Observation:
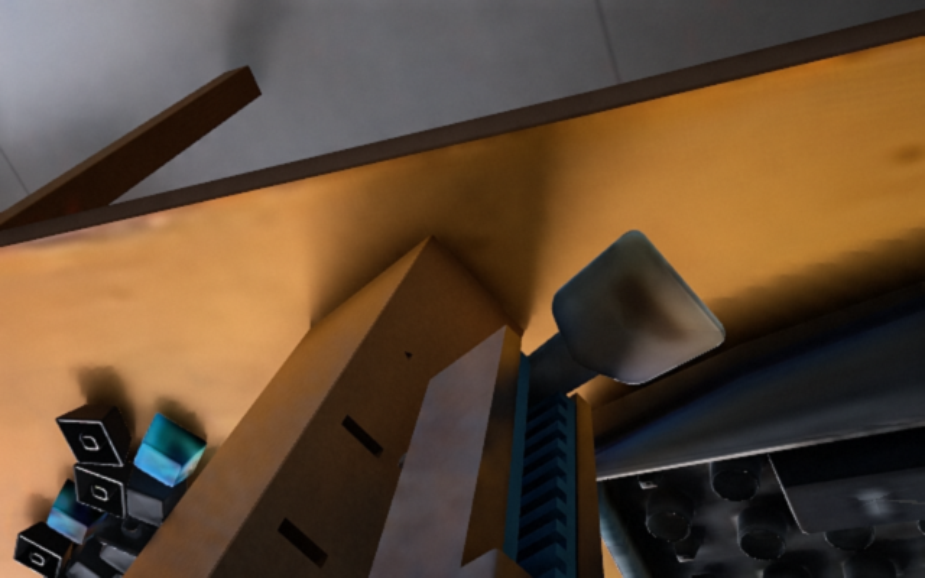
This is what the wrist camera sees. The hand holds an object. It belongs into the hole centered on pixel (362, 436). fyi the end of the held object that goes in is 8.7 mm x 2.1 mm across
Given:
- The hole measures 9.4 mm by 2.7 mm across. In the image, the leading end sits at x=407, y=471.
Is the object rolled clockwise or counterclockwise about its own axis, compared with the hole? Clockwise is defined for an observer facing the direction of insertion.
counterclockwise
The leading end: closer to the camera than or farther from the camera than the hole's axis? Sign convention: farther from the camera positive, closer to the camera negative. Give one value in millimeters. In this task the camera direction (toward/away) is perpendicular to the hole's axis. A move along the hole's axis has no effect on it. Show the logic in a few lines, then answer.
Leading end at x=407, y=471, hole at x=362, y=436
Gap along the axis ≈ 4.0 mm
Pushed straight in, it lands at x=393, y=479
Its miss has a component of 5.6 px farther from the camera
Scale that way ≈ 3.98 px/mm
Offset = 5.6 / 3.98 = 1.4 mm
Answer: 1.4
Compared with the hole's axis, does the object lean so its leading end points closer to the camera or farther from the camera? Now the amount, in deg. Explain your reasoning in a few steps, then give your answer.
Leading end at x=407, y=471
50 mm back along its center line: x=633, y=319
If it were straight, that would be at x=635, y=342
The difference has a component of 11.7 px farther from the camera
At about 2.96 px/mm, that's 11.7 / 2.96 = 4.0 mm
Its tail end leans asin(4.0 / 50) = 5° that way, so its leading end points closer to the camera
Answer: closer, 5 deg
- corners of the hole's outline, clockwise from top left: x=347, y=414, x=384, y=449, x=378, y=459, x=341, y=424
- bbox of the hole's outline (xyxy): [341, 414, 384, 459]
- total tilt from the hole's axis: 6 deg
